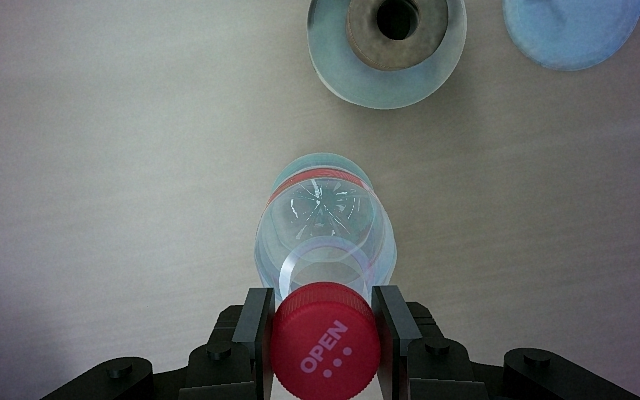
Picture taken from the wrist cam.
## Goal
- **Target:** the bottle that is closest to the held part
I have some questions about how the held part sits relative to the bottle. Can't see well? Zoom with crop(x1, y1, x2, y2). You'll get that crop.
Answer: crop(170, 140, 430, 400)
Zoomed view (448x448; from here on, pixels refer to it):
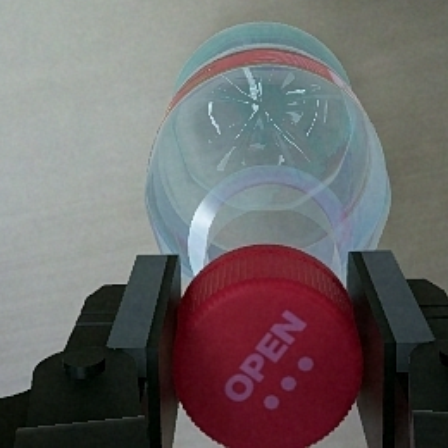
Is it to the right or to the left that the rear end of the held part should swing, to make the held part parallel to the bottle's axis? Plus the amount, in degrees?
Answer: left, 0.5°
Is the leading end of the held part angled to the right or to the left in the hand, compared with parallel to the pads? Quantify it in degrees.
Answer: right, 0.1°
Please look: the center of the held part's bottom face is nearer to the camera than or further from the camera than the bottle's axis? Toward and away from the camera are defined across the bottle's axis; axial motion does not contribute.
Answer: further
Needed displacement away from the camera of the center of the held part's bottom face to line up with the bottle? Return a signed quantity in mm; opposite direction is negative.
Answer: -2.4
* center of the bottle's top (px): (270, 246)
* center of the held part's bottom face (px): (265, 329)
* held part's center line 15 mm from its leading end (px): (268, 372)
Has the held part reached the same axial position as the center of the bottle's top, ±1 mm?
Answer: no
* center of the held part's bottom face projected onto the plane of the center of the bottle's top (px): (263, 258)
